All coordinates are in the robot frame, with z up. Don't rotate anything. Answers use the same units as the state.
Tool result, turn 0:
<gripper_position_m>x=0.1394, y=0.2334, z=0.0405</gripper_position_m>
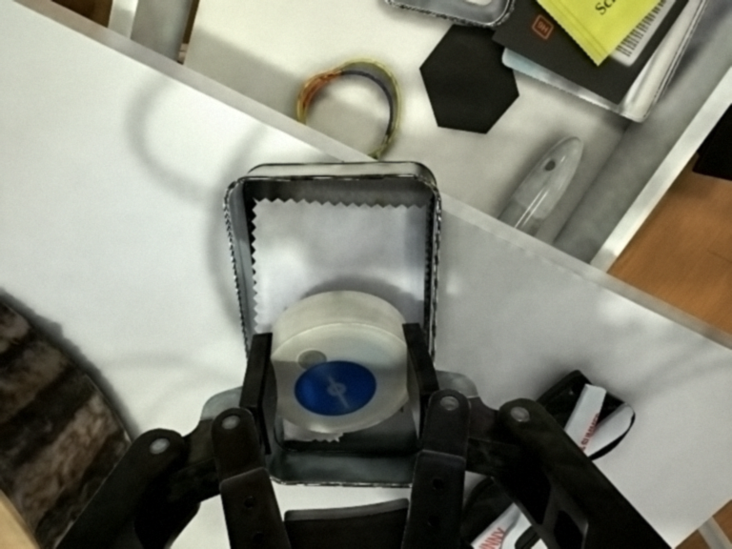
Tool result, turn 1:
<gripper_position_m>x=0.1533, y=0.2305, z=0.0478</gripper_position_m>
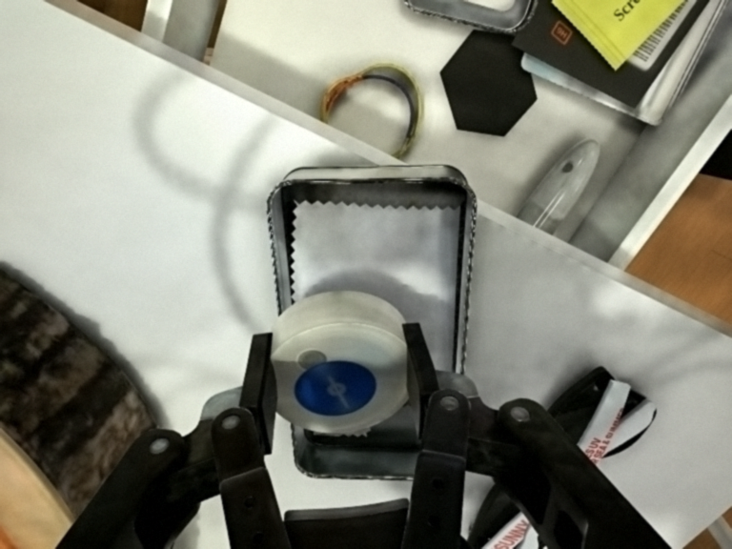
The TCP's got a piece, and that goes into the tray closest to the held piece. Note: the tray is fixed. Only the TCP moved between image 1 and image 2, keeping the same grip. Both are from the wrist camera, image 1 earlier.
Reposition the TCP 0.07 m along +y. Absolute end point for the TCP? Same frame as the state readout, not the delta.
x=0.1533, y=0.3005, z=0.0478
